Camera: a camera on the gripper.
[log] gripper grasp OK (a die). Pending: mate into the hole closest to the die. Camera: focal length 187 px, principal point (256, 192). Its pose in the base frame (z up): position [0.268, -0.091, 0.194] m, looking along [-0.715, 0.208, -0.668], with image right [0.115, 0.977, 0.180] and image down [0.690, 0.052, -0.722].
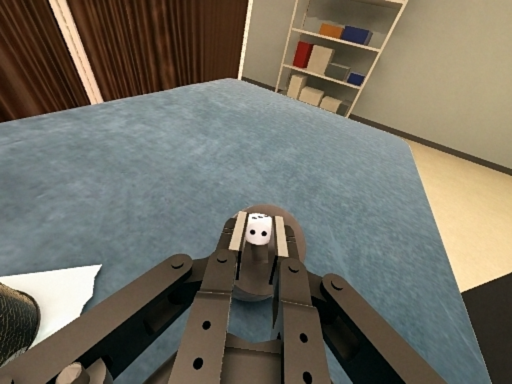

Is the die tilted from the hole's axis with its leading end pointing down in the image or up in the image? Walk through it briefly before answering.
Leading end at (258, 224)
10 mm back along its center line: (258, 229)
If it were straight, that would be at (262, 225)
The difference has a component of 4.3 px down in the image
At about 1.49 px/mm, that's 4.3 / 1.49 = 2.9 mm
Its back end leans asin(2.9 / 10) = 17° that way, so its leading end points up in the image
So: Up
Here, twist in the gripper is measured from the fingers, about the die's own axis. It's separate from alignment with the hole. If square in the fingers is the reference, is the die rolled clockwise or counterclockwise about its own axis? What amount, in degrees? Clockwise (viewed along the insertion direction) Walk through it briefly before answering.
Across its leading end, its midline runs from (247, 222) to (269, 226)
Square in the fingers, that would run from (247, 222) to (269, 226)
So it's rolled about 0°
So: 0°
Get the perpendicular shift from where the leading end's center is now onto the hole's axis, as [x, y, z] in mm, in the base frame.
[14.9, 8.6, -12.0]
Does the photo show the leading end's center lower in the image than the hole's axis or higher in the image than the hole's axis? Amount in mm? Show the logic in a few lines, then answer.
Leading end at (258, 224), hole at (265, 248)
Gap along the axis ≈ 12.7 mm
Pushed straight in, it lands at (255, 223)
Its miss has a component of 24.8 px up in the image
Scale that way ≈ 1.28 px/mm
Offset = 24.8 / 1.28 = 19.4 mm
So: Higher, 19.4 mm
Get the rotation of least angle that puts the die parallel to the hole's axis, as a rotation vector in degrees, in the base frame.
[-11, -17, 8]
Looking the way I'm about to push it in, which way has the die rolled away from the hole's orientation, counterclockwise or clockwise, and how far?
Clockwise, 11°.
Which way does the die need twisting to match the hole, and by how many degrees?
Counterclockwise, 11°
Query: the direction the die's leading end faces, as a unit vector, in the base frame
[-0.81, 0.23, -0.54]
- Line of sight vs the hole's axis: 18°
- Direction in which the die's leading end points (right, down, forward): [0.04, -0.16, 0.99]
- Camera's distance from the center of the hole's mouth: 15.5 cm
